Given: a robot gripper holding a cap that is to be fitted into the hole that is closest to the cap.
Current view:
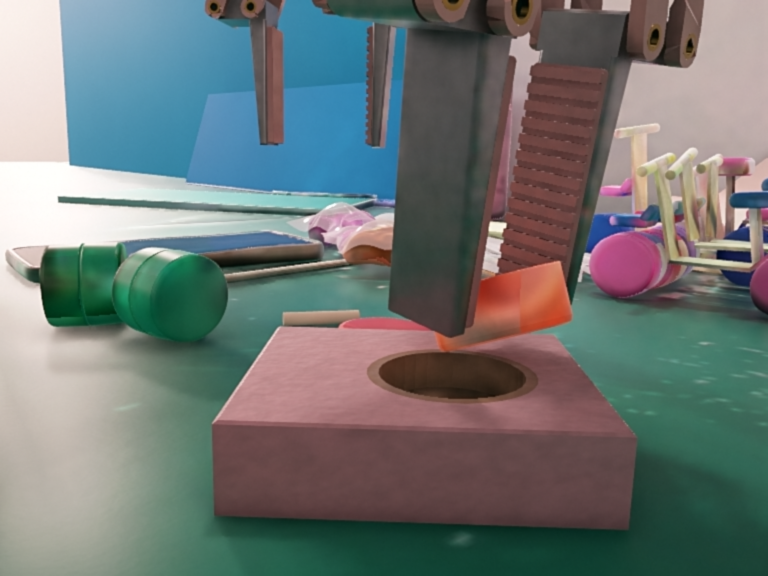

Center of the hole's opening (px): (451, 373)
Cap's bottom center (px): (506, 337)
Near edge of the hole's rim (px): (446, 398)
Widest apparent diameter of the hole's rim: 148 px
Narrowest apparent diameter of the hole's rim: 46 px
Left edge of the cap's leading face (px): (439, 353)
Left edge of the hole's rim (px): (377, 368)
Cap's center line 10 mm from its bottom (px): (495, 296)
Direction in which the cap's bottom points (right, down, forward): [0.23, 0.97, -0.09]
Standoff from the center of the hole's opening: 7 mm
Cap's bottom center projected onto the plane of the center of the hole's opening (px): (504, 366)
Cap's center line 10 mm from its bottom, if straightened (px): (508, 296)
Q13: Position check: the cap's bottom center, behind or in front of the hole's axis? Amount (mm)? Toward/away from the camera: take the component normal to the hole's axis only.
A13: 8 mm behind
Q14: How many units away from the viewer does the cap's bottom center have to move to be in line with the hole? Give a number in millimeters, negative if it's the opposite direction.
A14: -8
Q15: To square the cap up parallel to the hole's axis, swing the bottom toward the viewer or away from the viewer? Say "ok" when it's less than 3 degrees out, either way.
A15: Away
